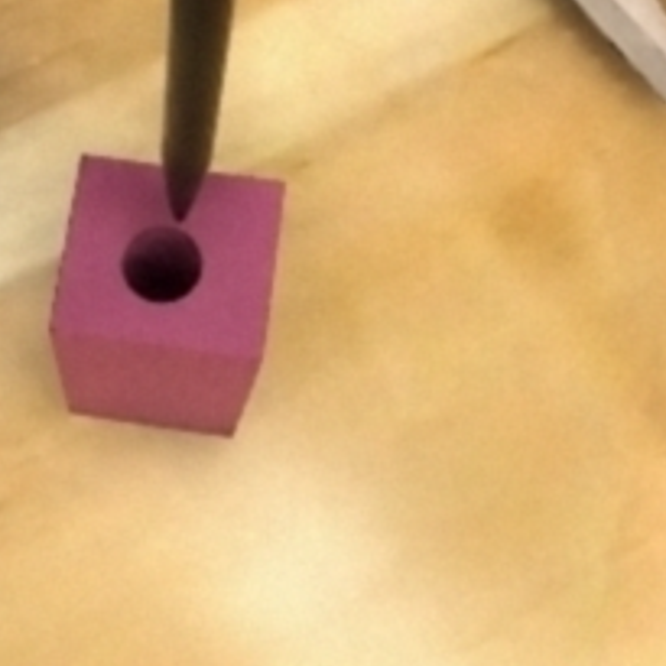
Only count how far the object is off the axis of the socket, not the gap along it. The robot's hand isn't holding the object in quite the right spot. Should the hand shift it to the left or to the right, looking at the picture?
It should shift it to the left.

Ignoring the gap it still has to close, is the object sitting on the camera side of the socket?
No
